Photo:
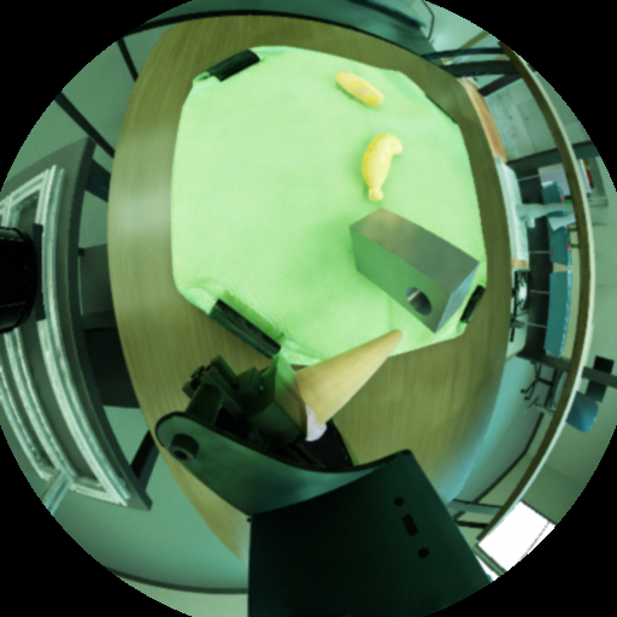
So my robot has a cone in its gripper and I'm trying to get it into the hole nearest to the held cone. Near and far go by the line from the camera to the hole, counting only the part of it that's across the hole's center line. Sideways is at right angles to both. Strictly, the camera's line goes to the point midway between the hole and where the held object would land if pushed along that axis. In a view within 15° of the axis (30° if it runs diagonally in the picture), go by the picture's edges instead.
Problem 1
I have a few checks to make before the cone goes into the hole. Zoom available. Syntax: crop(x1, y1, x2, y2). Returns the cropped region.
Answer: crop(280, 220, 500, 440)
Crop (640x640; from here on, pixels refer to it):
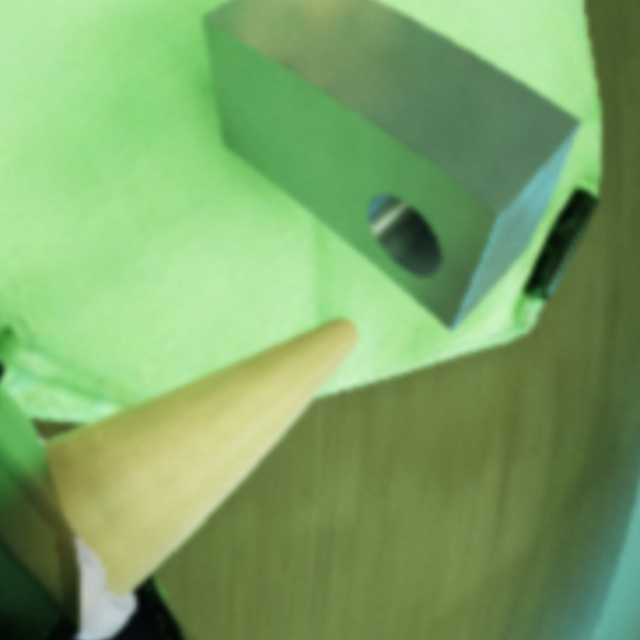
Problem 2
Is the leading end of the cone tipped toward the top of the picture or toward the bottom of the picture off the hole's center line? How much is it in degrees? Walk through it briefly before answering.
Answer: Leading end at (354, 325)
50 mm back along its center line: (110, 498)
If it were straight, that would be at (121, 518)
The difference has a component of 22.3 px toward the top of the picture
At about 6.16 px/mm, that's 22.3 / 6.16 = 3.6 mm
Its back end leans asin(3.6 / 50) = 4° that way, so its leading end points toward the bottom of the picture
Answer: 4° down
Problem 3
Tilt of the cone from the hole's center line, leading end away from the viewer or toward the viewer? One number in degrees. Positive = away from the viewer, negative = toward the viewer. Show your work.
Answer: If it were straight, the cone would be seen about 67° from end-on
It's seen about 72° from end-on
Its back end leans 72 - 67 = 5° away from the viewer, so its leading end points toward the viewer
Answer: -5
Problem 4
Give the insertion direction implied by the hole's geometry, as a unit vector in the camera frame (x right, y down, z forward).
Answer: [0.80, -0.58, 0.15]
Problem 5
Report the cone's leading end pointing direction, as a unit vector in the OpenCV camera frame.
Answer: [0.83, -0.55, 0.04]
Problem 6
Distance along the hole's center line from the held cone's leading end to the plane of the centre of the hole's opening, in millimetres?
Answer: 19.0 mm
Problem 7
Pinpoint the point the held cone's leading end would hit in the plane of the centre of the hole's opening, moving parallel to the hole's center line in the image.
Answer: (423, 259)
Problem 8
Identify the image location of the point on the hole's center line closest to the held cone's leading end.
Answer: (333, 301)
